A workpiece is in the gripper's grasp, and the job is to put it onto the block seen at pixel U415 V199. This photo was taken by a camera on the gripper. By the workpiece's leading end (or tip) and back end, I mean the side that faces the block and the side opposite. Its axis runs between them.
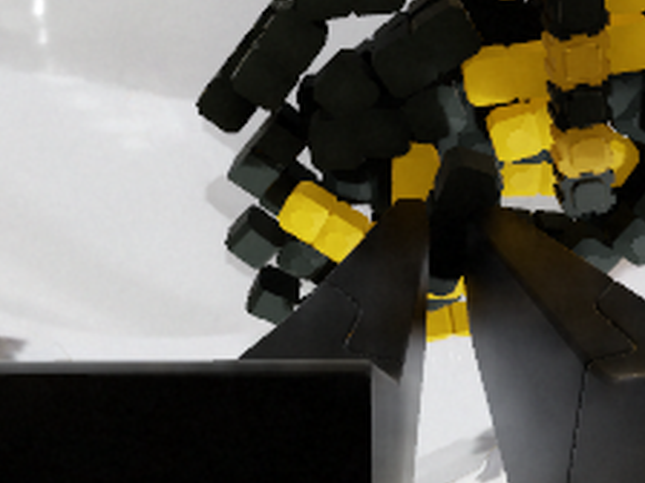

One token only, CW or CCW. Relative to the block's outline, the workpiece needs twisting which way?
CCW

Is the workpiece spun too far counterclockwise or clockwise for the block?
Clockwise

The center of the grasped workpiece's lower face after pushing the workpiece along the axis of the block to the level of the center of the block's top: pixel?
(445, 196)

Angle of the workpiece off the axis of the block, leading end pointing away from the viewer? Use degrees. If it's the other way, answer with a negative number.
-1

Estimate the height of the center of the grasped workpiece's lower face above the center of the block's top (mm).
5.0

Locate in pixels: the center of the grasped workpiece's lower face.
(448, 212)

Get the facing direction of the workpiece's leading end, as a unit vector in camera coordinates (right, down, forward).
[0.00, -0.49, 0.87]

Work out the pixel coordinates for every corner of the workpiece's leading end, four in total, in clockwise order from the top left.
(449, 142), (501, 158), (446, 274), (398, 261)

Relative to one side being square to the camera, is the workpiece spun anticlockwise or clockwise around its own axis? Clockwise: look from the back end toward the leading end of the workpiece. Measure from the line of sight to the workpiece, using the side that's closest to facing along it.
Clockwise

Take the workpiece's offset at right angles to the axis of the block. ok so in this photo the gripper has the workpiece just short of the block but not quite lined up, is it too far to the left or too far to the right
too far to the right

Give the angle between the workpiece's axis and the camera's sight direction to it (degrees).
32
